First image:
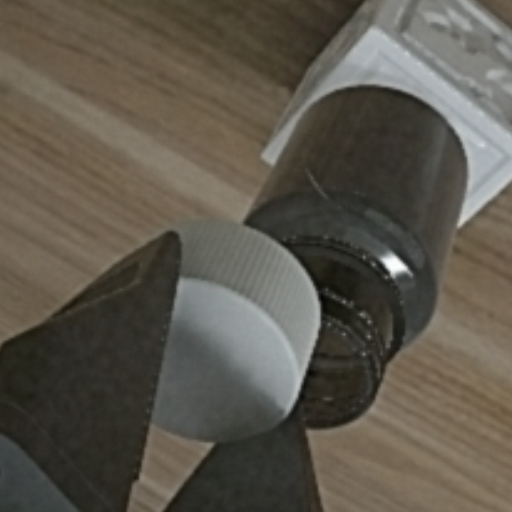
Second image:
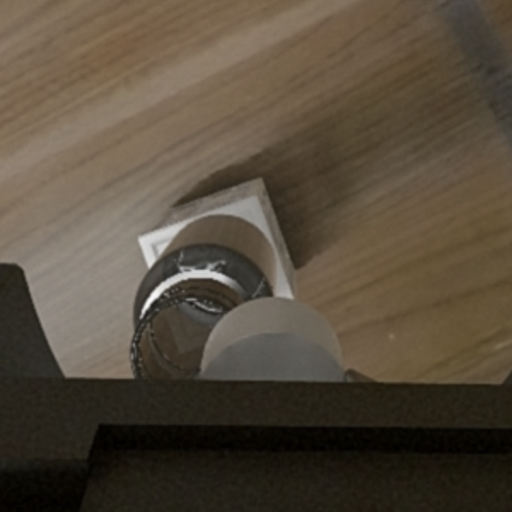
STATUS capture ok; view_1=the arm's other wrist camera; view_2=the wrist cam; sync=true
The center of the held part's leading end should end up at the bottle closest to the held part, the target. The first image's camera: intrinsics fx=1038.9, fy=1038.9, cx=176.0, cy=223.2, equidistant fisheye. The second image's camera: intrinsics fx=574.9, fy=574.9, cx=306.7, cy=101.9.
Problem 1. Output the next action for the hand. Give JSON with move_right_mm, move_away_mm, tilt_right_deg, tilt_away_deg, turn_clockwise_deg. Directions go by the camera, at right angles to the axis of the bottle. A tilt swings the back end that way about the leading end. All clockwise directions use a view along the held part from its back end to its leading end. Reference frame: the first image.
{"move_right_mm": 18.3, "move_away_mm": 13.4, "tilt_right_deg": -3, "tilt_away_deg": 5, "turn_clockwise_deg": 0}
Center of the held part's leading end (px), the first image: x=221, y=303
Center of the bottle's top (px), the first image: x=295, y=373
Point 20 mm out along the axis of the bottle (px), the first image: x=264, y=447
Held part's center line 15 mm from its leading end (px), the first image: x=198, y=354
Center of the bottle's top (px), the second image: x=190, y=355
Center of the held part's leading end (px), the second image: x=272, y=362
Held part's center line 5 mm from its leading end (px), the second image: x=272, y=373
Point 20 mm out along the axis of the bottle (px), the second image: x=176, y=393
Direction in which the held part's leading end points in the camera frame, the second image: [-0.06, -0.11, 0.99]
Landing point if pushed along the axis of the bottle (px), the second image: x=272, y=355
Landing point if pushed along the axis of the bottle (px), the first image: x=228, y=289

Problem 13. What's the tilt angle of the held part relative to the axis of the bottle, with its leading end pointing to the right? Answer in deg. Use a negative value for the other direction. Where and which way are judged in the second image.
-2

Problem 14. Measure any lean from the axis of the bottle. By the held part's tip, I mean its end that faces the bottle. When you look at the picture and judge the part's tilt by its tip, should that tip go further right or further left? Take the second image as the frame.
The tip should go further right.
